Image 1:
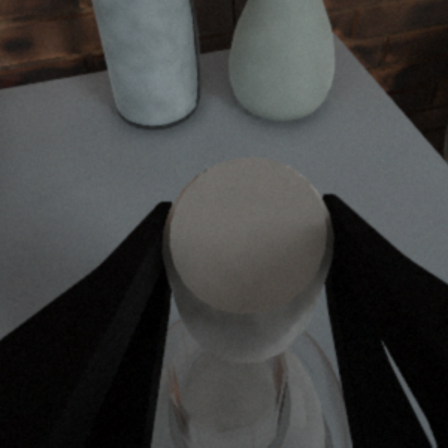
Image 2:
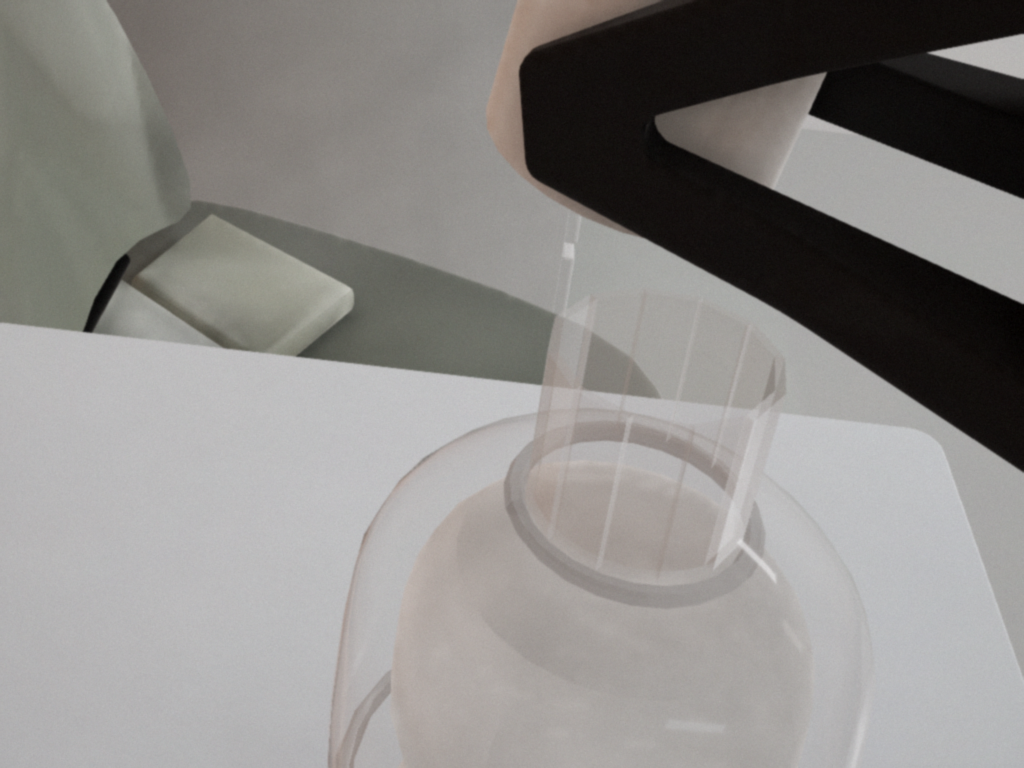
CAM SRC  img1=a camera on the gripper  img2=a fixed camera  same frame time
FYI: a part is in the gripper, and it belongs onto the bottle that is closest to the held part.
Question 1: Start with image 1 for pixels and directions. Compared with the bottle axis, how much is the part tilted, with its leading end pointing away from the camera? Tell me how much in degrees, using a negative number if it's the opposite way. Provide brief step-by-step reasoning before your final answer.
If it were straight, the part would be seen about 29° from end-on
It's seen about 19° from end-on
Its top leans 29 - 19 = 10° nearer to the camera, so its leading end points further from the camera
So: 10

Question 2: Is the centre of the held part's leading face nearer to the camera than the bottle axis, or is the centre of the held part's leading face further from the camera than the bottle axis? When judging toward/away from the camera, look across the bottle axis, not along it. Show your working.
Image 1: leading end at (246, 278), bottle at (227, 365)
Image 2: leading end at (625, 155), bottle at (668, 354)
Let g be the gap along the axis, d the offset away from image 1's camera, and s the offset to the right in image 1
s ≈ 5.5 mm
In image 1 it looks 18.5 mm out along the axis: 0.34 g + 0.94 d - 0.05 s = 18.5
In image 2 it looks 23.5 mm out along the axis: 0.83 g + 0.05 d + 0.56 s = 23.5
Solving: g = 23.9 mm, d = 11.3 mm
So: further

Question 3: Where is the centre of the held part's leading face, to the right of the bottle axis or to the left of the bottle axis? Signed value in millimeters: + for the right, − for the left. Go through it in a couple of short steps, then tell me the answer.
Leading end at (246, 278), bottle at (227, 365)
Gap along the axis ≈ 24.0 mm
Pushed straight on, it lands at (246, 321)
Its miss has a component of 20.0 px to the right
Scale that way ≈ 3.62 px/mm
Offset = 20.0 / 3.62 = 5.5 mm
So: 5.5

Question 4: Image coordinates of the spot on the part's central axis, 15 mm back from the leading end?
(247, 255)

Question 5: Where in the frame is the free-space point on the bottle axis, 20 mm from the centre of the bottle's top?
(225, 332)

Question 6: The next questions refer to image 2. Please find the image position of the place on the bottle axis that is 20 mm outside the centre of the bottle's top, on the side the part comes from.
(697, 224)

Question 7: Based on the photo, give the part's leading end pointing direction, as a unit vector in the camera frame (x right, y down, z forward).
[-0.28, 0.74, 0.62]

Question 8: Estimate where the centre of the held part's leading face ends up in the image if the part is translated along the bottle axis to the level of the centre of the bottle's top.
(596, 311)
